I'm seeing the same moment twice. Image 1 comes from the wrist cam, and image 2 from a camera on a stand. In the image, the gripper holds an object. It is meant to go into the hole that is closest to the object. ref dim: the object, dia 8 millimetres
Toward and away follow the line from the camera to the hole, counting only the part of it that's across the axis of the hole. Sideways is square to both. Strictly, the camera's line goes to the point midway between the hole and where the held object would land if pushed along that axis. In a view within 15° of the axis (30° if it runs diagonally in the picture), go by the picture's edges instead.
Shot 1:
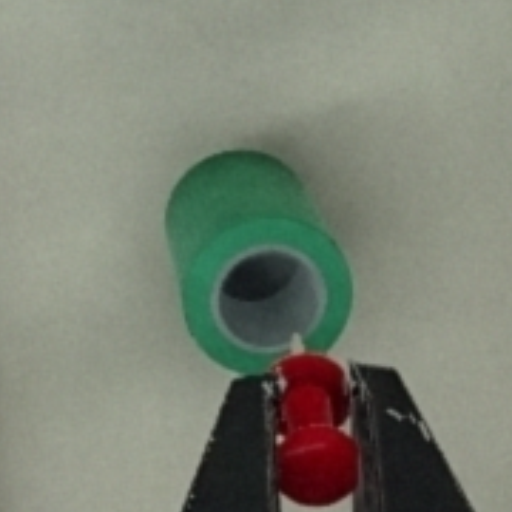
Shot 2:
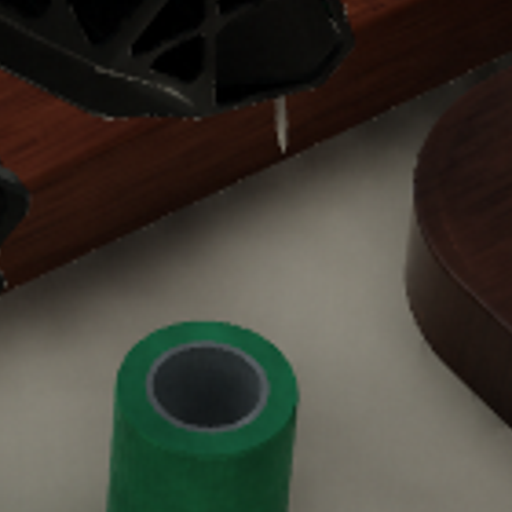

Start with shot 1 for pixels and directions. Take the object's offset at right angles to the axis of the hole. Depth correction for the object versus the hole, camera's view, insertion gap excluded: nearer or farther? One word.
farther
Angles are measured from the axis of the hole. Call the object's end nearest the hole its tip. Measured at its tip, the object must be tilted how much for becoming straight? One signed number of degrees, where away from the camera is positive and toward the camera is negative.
+3°
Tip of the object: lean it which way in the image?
Left
